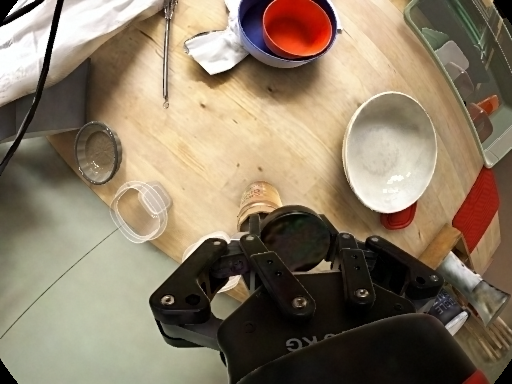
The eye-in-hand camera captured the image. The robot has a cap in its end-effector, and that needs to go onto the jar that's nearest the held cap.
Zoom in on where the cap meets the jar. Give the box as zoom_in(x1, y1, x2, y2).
zoom_in(190, 110, 370, 290)
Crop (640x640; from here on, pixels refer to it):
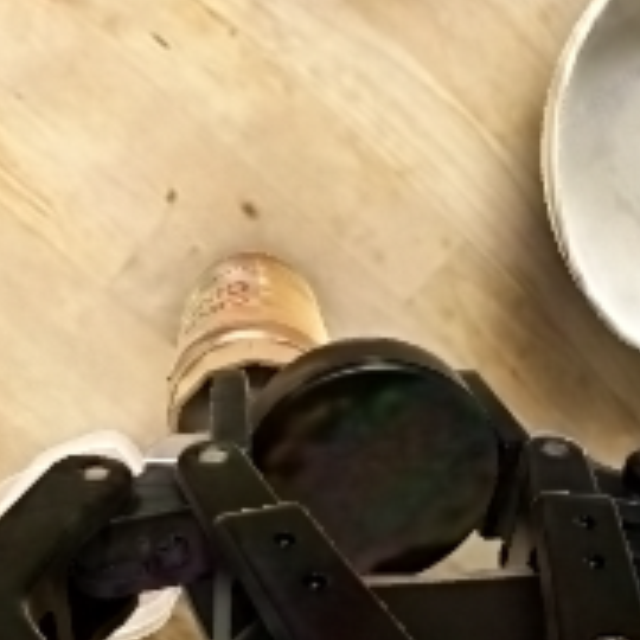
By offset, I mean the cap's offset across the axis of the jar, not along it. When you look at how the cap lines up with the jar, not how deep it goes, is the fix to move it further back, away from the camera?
Yes
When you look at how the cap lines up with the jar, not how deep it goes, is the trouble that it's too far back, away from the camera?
No
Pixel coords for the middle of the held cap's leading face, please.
(363, 448)
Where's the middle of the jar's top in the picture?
(258, 439)
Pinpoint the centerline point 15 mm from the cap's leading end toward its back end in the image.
(375, 488)
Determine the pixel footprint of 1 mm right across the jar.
4.2
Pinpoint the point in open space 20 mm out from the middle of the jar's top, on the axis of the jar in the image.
(261, 483)
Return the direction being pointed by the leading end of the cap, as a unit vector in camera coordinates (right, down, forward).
[0.00, -0.29, 0.96]
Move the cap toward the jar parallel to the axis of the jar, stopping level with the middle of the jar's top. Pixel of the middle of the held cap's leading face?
(343, 391)
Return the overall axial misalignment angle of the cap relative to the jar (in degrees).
0.8 degrees
